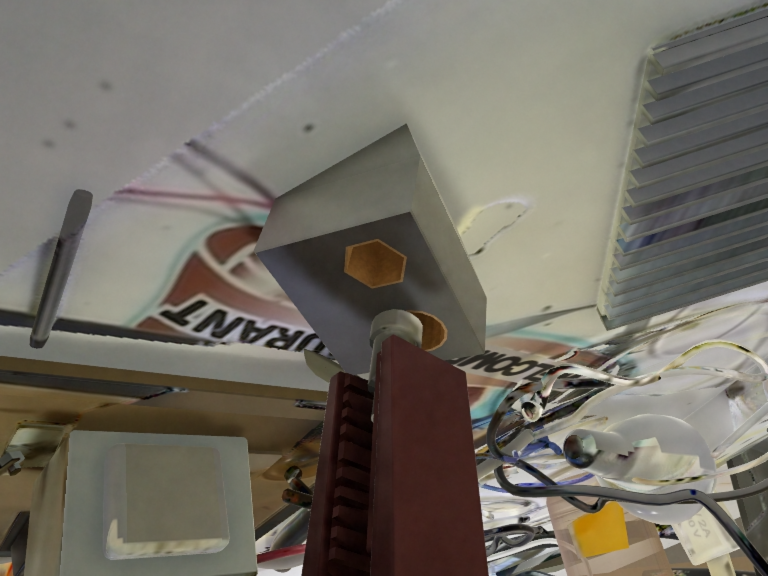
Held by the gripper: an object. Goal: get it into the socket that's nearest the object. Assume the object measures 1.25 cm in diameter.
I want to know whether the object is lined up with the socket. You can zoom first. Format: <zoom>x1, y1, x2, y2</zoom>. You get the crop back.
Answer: <zoom>300, 240, 480, 420</zoom>
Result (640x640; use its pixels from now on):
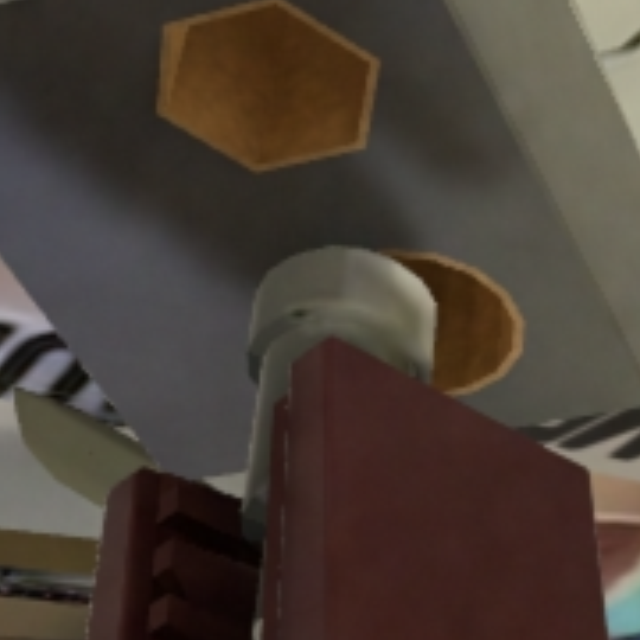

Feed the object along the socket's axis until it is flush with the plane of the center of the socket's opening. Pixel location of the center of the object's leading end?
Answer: x=351, y=267

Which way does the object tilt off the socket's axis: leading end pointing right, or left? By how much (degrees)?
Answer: Left, 2 deg

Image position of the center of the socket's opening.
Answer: x=410, y=327

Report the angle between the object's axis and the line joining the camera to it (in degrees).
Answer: 49 deg

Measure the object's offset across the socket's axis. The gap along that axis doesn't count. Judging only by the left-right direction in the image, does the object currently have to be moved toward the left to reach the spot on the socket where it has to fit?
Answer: No

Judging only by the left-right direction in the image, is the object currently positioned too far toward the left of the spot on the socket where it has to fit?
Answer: Yes

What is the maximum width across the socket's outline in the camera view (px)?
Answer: 207 px

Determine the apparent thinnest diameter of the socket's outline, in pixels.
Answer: 133 px

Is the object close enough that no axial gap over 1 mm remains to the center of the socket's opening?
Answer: No

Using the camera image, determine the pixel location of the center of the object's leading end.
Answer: x=346, y=298

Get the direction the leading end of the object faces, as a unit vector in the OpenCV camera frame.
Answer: [0.10, -0.71, 0.70]

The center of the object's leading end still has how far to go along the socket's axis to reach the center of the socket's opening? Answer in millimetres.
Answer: 2.9 mm

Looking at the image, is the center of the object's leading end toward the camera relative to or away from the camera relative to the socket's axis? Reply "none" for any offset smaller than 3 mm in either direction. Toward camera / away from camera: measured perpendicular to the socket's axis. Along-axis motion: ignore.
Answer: Toward

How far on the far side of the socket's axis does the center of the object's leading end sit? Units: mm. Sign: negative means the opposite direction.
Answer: -5.5
